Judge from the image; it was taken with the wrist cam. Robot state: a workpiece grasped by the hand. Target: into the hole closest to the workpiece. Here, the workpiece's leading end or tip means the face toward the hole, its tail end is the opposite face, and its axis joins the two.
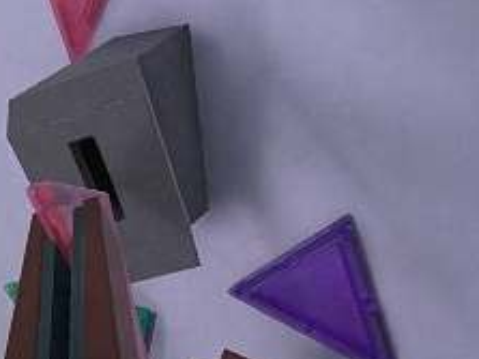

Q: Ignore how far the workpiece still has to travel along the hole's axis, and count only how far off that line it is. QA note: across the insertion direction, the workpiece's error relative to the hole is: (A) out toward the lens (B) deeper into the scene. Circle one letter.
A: A
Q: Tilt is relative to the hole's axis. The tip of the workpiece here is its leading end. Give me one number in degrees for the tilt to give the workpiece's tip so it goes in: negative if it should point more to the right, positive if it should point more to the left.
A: +3°
